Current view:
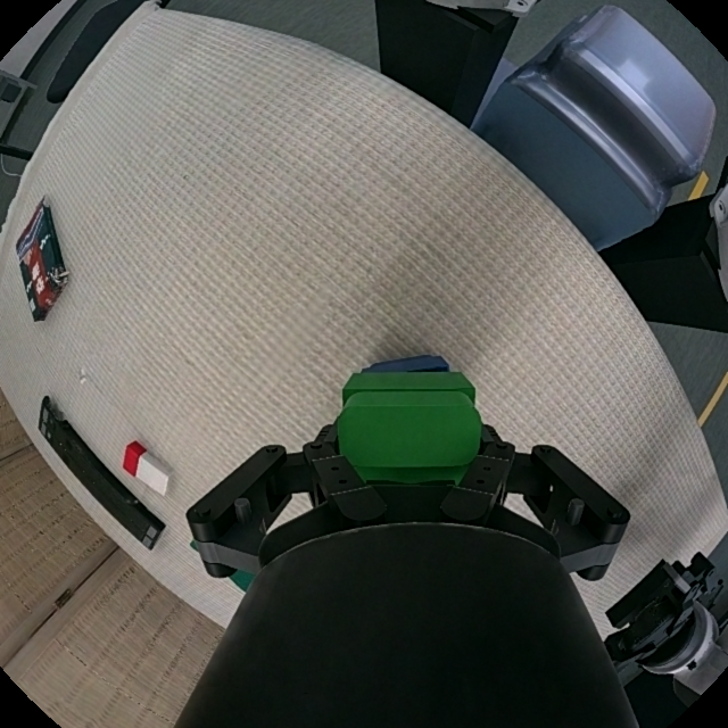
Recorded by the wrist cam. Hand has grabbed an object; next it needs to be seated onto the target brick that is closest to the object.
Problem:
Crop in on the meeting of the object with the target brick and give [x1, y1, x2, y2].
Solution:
[270, 290, 490, 510]
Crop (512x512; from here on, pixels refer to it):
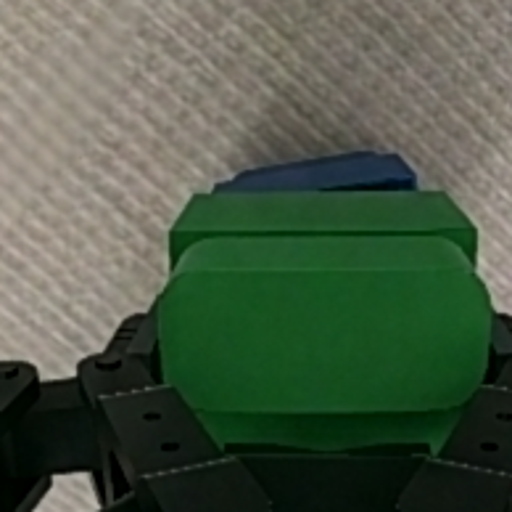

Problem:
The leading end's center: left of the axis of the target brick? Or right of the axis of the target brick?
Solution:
Left

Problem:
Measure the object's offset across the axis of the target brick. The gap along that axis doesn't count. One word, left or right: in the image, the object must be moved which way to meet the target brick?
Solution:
right

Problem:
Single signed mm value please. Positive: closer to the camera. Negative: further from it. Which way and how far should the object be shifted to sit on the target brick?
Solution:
-6.4

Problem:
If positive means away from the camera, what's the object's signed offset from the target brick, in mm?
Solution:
-6.4 mm

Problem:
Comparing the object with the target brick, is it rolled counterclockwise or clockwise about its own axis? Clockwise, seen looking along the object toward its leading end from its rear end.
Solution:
Clockwise

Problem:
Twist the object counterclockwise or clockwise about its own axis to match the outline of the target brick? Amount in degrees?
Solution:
Counterclockwise, 9°
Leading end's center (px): (319, 311)
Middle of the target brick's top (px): (325, 291)
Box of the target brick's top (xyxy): [203, 171, 437, 398]
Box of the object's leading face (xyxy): [192, 189, 445, 417]
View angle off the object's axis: 21°
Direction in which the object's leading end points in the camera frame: [0.11, -0.19, 0.98]
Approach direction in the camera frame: [0.08, -0.19, 0.98]
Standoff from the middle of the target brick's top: 31.9 mm
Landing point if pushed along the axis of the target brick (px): (314, 272)
